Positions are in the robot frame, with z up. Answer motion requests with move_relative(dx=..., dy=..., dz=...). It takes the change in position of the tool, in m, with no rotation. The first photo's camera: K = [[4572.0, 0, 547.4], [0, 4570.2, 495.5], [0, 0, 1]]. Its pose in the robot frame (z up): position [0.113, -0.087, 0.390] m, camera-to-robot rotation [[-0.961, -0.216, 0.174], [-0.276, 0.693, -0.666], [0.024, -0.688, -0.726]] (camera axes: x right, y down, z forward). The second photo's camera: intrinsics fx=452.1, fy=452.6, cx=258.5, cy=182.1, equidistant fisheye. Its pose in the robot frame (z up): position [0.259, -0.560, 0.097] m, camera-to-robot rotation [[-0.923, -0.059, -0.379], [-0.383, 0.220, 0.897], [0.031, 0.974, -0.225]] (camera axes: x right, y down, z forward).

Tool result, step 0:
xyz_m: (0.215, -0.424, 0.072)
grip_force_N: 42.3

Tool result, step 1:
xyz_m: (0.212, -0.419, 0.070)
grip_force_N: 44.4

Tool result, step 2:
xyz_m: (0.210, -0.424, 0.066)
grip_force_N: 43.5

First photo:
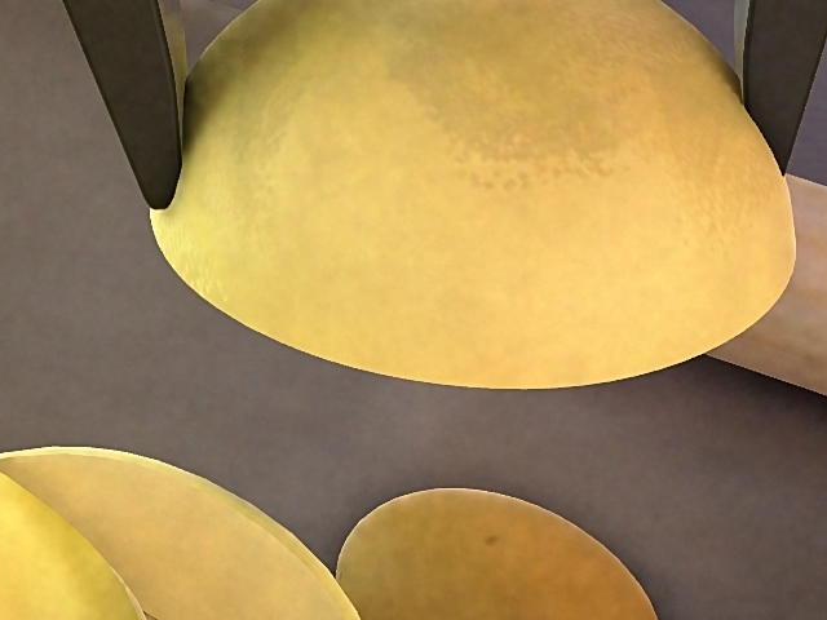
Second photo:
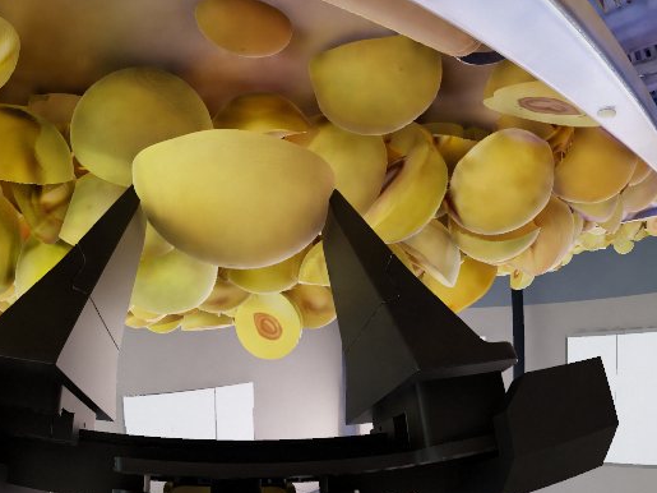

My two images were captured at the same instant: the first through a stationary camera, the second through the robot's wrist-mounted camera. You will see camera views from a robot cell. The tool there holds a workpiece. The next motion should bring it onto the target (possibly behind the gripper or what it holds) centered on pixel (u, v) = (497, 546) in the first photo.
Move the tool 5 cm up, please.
move_relative(dx=0.000, dy=0.000, dz=0.050)
